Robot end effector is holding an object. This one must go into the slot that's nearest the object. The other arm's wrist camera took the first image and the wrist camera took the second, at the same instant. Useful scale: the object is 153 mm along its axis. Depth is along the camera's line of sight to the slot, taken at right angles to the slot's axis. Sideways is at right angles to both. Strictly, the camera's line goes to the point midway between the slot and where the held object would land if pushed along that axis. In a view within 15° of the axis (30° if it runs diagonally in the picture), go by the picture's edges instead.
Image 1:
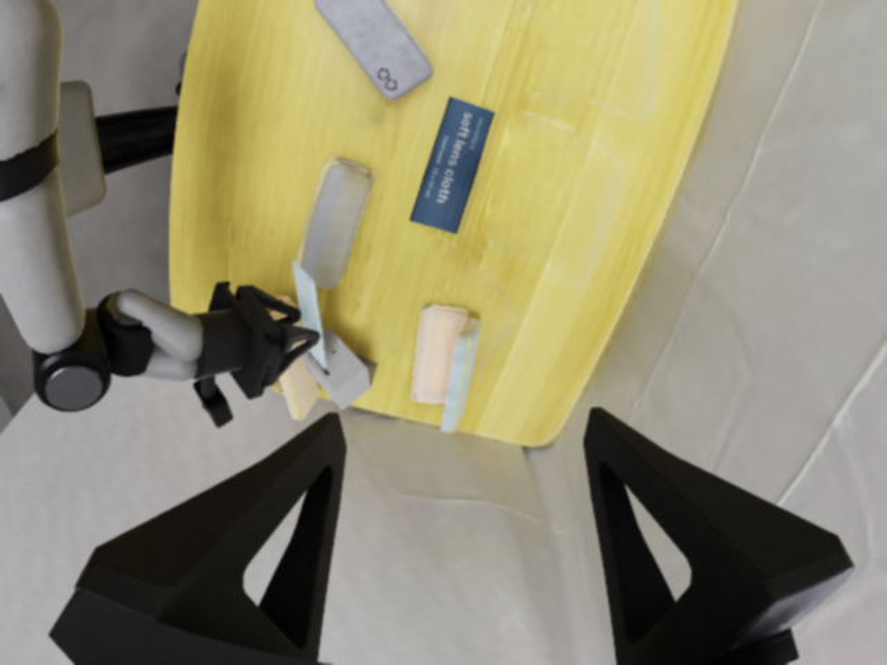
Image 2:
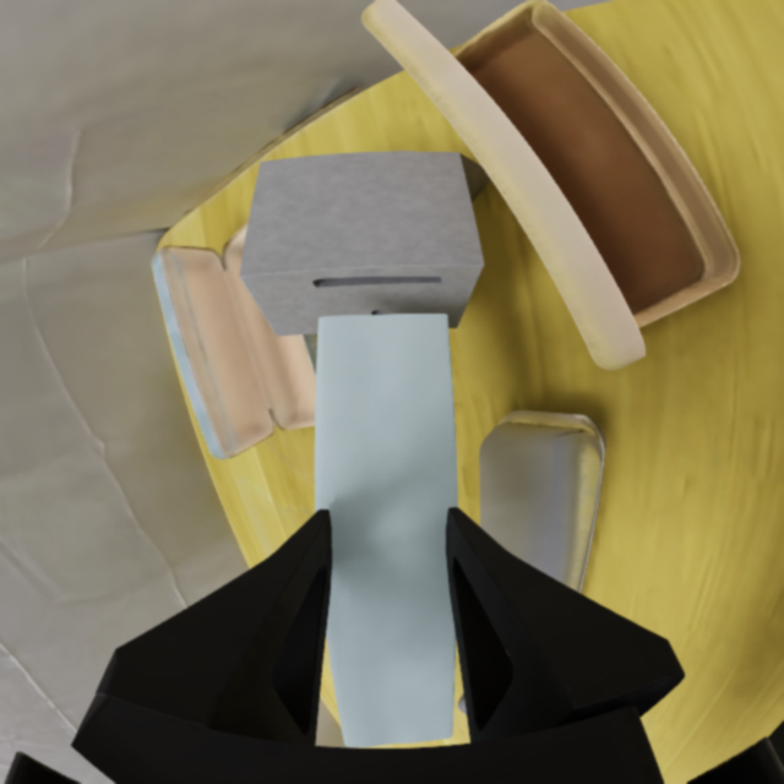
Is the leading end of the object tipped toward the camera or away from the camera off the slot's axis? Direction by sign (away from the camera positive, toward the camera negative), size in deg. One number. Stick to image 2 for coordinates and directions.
-5
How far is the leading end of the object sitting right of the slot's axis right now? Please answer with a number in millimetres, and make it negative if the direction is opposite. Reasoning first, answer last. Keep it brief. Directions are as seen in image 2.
Leading end at (384, 314), slot at (377, 280)
Gap along the axis ≈ 13.3 mm
Pushed straight in, it lands at (382, 279)
Its miss has a component of 4.5 px right
Scale that way ≈ 2.98 px/mm
Offset = 4.5 / 2.98 = 1.5 mm
Answer: 1.5
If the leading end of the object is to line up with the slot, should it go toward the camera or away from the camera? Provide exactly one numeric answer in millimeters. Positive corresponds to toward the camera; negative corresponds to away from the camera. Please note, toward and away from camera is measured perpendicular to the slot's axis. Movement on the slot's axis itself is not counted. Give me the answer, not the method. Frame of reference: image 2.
0.0
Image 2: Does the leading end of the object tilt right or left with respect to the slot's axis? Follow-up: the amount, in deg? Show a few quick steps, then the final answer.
Leading end at (384, 314)
50 mm back along its center line: (388, 473)
If it were straight, that would be at (392, 473)
The difference has a component of 3.8 px left
At about 3.39 px/mm, that's 3.8 / 3.39 = 1.1 mm
Its rear end leans asin(1.1 / 50) = 1° that way, so its leading end points right
Answer: 1° right
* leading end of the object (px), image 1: (315, 357)
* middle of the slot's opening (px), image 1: (318, 363)
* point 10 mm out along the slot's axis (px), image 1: (317, 359)
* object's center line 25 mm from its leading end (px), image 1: (313, 346)
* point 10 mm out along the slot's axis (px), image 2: (379, 306)
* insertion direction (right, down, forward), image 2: [-0.05, -0.97, 0.26]
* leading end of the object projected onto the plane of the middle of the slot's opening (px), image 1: (317, 362)
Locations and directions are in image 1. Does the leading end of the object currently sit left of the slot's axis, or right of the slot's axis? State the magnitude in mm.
0.5 mm left
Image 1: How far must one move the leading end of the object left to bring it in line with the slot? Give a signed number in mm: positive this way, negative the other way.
-0.5
